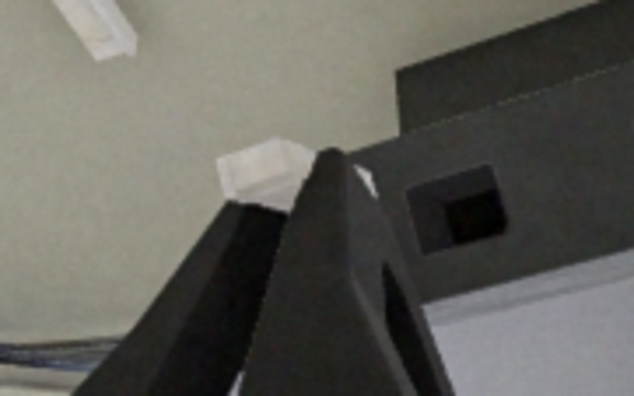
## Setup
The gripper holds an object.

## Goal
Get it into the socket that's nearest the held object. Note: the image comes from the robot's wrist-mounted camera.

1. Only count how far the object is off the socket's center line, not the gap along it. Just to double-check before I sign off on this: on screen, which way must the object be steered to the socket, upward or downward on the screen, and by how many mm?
Upward, 3.4 mm

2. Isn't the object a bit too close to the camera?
No

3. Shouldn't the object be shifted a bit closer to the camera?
Yes

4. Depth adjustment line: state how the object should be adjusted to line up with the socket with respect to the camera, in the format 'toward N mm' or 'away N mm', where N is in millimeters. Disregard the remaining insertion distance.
toward 8.9 mm
